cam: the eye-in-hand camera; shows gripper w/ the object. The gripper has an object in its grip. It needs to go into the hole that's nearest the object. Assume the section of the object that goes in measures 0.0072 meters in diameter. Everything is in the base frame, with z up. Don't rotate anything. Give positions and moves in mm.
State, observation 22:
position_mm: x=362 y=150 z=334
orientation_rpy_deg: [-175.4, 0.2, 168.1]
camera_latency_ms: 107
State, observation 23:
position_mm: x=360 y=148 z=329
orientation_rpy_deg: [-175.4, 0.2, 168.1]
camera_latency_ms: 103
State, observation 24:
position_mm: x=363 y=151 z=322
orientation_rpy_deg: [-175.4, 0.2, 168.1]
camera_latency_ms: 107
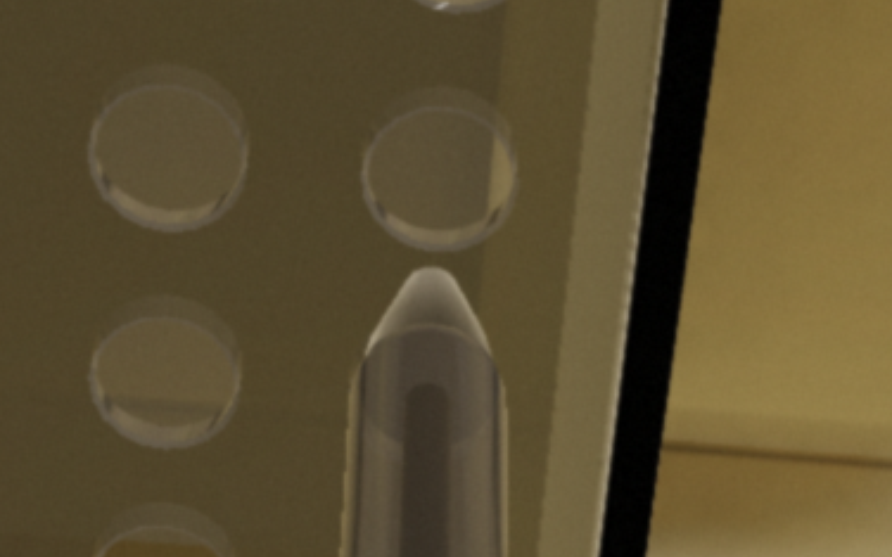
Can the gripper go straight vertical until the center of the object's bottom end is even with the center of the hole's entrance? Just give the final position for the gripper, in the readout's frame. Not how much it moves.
x=363 y=151 z=306
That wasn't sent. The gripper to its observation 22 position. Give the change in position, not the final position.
x=-1 y=-1 z=12
